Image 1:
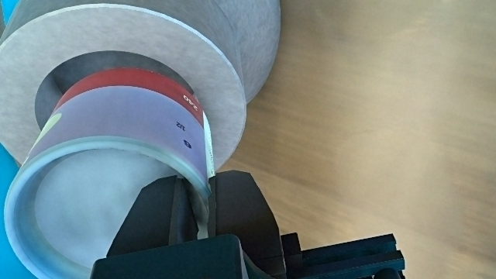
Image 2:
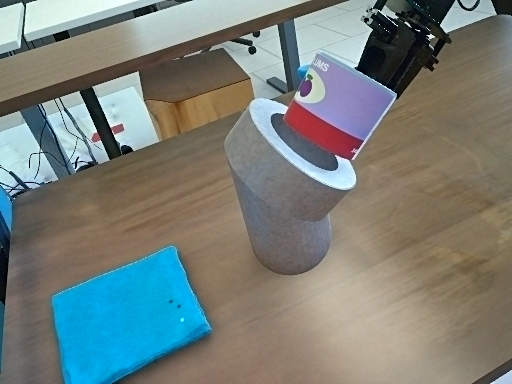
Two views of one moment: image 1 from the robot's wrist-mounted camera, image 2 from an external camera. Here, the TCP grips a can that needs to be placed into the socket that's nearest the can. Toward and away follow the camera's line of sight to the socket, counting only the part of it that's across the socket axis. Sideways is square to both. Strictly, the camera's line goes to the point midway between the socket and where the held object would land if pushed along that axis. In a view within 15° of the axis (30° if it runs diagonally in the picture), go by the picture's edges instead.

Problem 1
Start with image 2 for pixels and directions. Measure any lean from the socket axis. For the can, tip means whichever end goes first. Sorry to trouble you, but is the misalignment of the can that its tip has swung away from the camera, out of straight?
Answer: No
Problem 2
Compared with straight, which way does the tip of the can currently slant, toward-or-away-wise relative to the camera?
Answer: Toward the camera
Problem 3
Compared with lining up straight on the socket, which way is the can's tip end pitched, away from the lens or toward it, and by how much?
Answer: Toward the lens, 9°
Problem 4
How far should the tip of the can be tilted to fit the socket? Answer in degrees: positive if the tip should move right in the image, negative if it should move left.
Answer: -9°
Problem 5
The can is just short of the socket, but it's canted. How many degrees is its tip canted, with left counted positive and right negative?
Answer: -9°
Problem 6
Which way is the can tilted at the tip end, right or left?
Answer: Right
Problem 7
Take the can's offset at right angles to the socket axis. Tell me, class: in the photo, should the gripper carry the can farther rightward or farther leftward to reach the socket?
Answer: It should carry it farther leftward.
